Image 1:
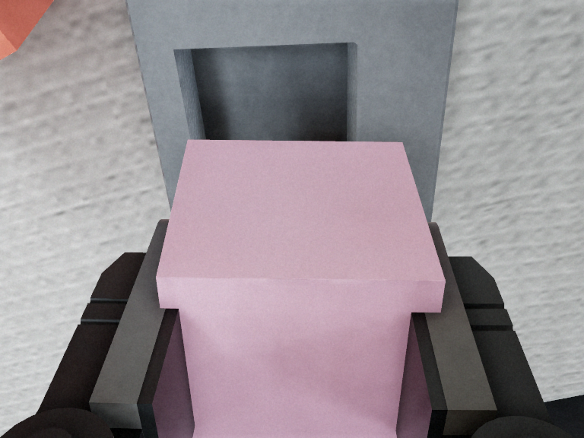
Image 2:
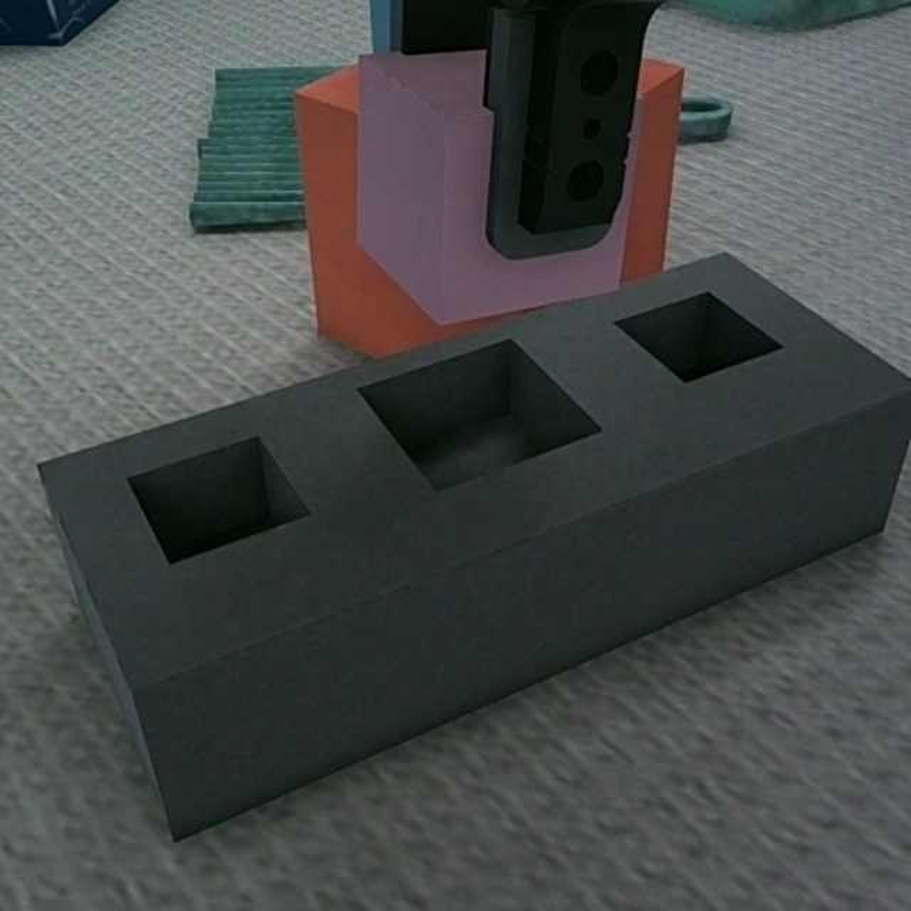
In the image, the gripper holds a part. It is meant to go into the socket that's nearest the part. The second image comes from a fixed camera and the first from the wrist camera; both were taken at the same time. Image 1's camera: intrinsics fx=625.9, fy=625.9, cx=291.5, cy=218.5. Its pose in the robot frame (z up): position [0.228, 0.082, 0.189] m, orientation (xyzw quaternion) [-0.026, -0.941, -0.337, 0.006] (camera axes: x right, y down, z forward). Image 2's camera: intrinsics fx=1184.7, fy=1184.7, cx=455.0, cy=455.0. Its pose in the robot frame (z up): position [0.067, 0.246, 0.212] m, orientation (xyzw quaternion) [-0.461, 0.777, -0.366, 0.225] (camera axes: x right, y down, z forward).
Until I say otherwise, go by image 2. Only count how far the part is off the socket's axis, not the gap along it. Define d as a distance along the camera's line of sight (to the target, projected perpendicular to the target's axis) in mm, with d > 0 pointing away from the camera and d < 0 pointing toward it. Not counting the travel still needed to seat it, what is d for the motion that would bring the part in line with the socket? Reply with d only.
4
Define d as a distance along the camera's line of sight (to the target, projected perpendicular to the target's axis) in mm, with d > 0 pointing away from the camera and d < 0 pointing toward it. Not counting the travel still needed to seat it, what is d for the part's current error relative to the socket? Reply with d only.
-4
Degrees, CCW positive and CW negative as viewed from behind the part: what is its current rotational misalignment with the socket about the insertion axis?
-2°
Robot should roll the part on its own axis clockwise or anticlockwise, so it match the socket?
anticlockwise
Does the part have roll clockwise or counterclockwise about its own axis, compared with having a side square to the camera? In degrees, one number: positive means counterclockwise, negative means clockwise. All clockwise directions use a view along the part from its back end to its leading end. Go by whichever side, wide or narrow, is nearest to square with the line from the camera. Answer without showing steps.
30
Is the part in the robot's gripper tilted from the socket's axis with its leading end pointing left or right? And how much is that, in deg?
3° left
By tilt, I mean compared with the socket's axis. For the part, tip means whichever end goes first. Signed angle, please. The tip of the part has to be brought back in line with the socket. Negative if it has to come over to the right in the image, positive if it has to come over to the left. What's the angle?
-3°
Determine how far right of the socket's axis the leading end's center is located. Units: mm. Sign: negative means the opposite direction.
2
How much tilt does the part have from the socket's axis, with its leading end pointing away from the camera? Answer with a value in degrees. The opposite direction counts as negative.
-5
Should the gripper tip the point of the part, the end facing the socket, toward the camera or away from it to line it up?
Away from it
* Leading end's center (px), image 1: (297, 229)
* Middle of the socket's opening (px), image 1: (272, 125)
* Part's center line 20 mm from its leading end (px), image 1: (295, 305)
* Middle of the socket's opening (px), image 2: (477, 408)
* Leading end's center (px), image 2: (485, 266)
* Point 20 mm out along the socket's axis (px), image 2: (476, 324)
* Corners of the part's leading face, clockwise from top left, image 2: (355, 242), (523, 216), (622, 291), (438, 326)
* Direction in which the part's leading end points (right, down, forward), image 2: [-0.05, 0.83, 0.56]
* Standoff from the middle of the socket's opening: 35 mm
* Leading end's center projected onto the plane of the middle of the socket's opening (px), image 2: (484, 421)
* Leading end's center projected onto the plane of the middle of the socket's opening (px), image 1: (291, 127)
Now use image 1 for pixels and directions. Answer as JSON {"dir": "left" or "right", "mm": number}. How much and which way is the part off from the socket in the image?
{"dir": "right", "mm": 4}
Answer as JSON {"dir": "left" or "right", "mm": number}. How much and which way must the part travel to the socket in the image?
{"dir": "left", "mm": 4}
